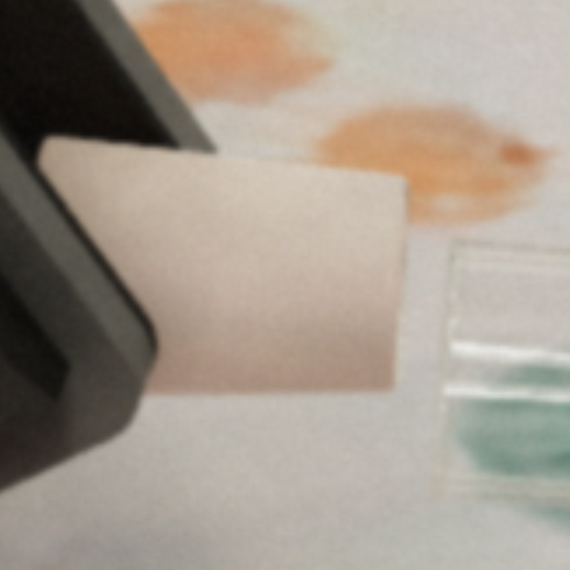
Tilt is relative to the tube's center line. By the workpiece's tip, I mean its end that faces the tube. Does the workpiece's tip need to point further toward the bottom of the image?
Yes
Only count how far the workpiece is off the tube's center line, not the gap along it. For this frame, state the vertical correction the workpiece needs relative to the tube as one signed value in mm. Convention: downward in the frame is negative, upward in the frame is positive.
-6 mm
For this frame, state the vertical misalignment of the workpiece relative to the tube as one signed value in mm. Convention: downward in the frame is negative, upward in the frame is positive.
+6 mm
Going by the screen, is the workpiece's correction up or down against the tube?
The correction is down on the screen.
